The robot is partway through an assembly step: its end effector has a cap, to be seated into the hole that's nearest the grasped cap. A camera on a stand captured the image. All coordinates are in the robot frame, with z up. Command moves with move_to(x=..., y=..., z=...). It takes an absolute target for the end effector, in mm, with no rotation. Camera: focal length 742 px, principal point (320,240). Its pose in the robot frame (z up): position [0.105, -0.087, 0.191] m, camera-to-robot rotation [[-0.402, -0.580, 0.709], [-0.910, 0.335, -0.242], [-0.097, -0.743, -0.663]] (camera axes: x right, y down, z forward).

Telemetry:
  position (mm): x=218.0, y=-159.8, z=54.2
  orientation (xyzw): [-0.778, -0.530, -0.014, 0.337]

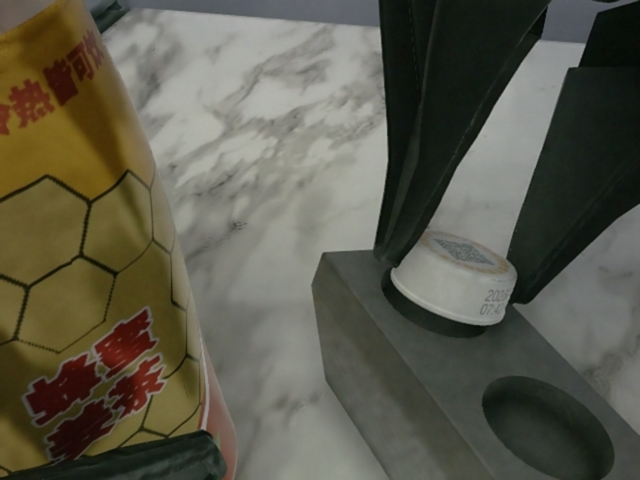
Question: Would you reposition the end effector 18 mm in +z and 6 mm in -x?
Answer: move_to(x=212.0, y=-159.8, z=72.2)

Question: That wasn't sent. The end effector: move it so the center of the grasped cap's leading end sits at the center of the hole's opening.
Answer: move_to(x=221.9, y=-159.2, z=49.6)
